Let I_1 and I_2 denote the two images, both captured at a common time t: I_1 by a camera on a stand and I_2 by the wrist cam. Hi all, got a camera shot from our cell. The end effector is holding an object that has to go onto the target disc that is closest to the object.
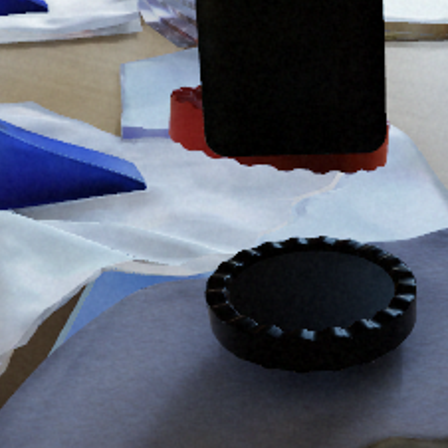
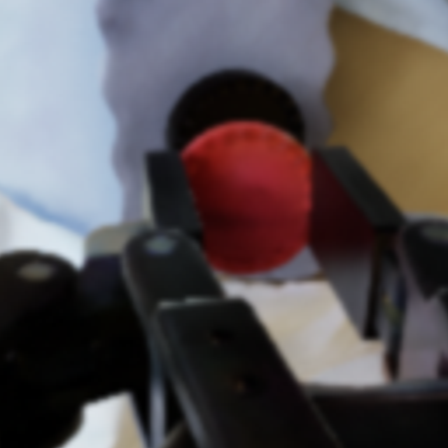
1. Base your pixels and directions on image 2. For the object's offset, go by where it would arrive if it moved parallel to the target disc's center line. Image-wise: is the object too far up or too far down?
Too far down
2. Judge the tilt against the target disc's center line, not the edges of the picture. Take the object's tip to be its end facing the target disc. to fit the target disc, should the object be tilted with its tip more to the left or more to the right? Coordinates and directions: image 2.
left
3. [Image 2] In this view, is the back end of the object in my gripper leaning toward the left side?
Yes
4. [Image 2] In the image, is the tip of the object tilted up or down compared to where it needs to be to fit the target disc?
down
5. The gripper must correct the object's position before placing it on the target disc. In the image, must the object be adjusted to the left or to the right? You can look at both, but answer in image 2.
To the right
